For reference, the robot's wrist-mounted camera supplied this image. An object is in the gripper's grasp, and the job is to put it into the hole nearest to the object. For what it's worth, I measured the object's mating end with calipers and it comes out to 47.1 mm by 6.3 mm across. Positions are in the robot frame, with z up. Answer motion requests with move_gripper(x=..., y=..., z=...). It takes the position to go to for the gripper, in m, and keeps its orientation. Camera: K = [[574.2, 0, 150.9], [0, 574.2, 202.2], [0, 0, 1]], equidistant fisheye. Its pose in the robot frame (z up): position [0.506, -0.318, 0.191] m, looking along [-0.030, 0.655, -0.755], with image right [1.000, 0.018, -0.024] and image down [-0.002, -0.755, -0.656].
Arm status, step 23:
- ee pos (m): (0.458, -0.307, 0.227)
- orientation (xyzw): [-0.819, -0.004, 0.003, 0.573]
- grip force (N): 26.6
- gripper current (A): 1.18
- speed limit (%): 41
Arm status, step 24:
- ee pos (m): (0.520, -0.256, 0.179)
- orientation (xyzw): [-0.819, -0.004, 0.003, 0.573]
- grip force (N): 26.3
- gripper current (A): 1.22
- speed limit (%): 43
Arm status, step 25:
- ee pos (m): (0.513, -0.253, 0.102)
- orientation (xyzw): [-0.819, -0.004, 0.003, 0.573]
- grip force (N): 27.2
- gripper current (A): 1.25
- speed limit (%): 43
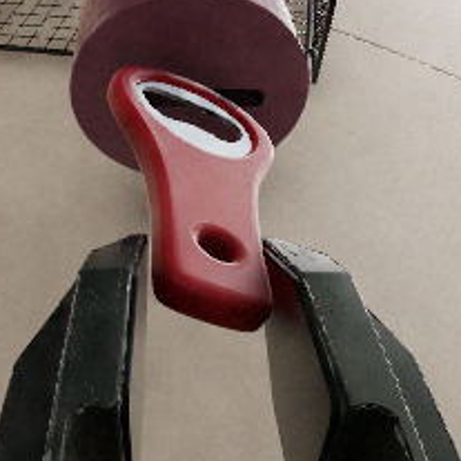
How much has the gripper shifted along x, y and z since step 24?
(-0.007, 0.003, -0.077)

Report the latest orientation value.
[-0.819, -0.004, 0.003, 0.573]
